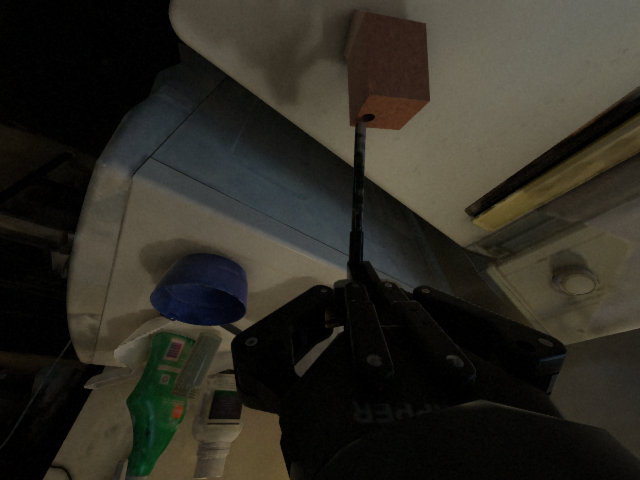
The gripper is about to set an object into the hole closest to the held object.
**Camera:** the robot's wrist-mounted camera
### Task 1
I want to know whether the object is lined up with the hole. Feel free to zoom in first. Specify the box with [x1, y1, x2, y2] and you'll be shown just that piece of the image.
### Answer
[310, 90, 410, 190]
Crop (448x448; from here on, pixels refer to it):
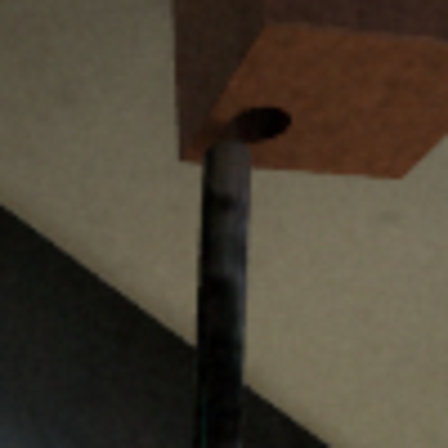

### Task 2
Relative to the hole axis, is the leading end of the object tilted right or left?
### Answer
right

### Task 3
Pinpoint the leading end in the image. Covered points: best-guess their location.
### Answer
(227, 149)

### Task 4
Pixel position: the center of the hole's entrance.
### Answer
(258, 125)

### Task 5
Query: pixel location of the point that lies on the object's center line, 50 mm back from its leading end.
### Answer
(218, 434)

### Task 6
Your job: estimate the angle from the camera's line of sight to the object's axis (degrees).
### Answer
59°

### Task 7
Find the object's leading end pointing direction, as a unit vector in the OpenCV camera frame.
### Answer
[0.04, -1.00, 0.06]

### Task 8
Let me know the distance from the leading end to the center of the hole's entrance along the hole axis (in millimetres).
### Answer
3.7 mm

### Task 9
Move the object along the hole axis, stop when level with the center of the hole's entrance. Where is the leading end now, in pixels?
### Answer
(226, 128)

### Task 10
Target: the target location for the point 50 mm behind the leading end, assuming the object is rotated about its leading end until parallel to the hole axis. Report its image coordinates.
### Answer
(240, 437)
